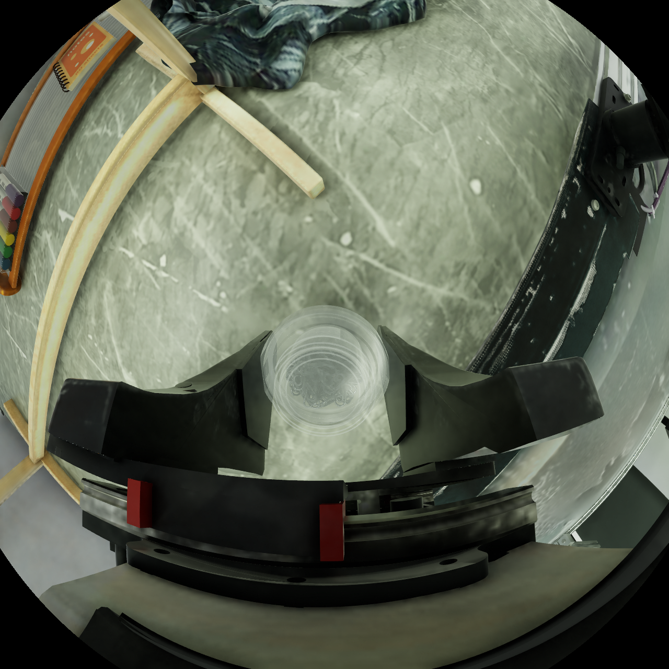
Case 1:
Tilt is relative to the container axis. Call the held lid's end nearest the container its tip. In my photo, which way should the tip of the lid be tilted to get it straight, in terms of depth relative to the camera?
Away from the camera
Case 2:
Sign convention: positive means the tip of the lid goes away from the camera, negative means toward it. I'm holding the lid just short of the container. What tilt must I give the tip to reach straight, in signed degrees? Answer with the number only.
3
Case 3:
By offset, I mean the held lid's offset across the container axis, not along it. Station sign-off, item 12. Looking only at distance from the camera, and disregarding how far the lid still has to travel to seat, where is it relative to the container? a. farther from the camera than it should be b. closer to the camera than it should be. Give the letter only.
b
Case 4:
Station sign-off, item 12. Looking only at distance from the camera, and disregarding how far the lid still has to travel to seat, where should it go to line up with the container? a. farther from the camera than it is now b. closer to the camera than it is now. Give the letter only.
a
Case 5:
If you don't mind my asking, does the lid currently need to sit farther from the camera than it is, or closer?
farther
